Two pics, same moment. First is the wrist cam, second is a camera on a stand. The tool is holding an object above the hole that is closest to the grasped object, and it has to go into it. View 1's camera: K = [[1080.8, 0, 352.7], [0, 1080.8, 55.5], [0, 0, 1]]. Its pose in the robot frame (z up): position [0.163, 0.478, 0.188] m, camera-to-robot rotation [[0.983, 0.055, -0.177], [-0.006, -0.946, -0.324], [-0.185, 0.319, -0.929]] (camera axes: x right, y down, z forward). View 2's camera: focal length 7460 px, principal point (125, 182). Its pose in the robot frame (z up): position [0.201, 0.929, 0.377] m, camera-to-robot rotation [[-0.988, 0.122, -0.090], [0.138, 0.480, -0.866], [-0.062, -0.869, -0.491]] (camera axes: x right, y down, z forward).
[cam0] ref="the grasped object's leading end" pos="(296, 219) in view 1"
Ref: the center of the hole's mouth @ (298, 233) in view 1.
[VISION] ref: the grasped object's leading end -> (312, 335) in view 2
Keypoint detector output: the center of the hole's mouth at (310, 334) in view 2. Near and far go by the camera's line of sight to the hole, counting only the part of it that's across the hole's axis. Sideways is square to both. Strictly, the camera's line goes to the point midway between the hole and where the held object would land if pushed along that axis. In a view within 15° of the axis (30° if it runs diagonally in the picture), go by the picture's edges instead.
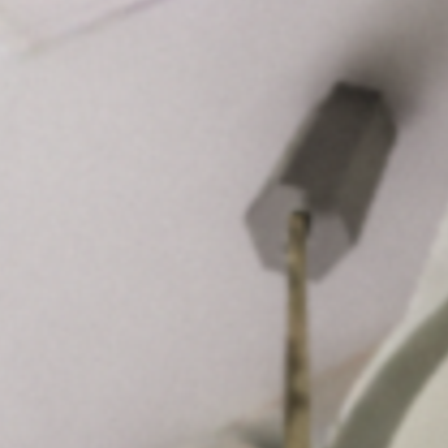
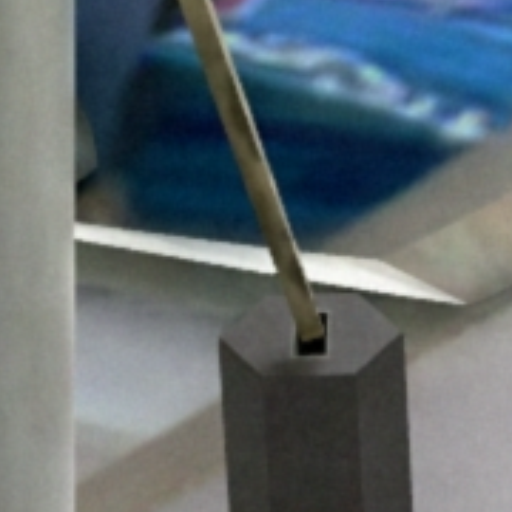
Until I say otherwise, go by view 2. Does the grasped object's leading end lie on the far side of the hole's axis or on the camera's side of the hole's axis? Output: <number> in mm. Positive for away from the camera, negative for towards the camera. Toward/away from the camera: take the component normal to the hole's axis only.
-3

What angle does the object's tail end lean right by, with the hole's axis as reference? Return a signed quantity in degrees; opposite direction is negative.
-13

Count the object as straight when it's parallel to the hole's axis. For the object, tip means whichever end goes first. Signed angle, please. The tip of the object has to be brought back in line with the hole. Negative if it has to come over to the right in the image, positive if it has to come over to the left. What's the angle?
13°

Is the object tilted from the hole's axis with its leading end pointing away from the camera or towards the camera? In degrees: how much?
7° away

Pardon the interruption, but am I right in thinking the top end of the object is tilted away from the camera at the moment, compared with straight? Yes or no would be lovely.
No

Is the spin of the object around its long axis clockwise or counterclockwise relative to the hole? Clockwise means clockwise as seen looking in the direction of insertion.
counterclockwise

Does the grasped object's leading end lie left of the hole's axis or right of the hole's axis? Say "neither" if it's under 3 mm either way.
neither

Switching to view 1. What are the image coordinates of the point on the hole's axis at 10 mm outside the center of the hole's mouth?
(279, 272)

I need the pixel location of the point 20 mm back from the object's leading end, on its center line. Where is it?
(296, 290)

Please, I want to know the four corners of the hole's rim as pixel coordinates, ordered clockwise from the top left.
(292, 209), (312, 213), (304, 258), (284, 253)

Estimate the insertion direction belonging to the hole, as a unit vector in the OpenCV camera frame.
[0.19, -0.32, 0.93]

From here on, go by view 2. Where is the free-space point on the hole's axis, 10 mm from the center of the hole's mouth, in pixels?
(304, 227)

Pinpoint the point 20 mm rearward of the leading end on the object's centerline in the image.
(245, 143)

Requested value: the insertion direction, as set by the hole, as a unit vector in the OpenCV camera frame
[0.06, 0.87, 0.49]

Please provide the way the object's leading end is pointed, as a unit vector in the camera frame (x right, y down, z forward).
[0.28, 0.77, 0.57]

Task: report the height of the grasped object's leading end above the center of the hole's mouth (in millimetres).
2

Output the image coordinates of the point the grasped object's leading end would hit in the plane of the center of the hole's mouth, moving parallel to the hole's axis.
(313, 352)

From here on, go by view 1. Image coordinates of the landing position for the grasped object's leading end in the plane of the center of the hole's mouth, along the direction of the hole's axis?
(299, 213)

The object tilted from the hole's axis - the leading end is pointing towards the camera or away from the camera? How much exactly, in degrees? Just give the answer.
10° away

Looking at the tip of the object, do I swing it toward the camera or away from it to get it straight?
Toward
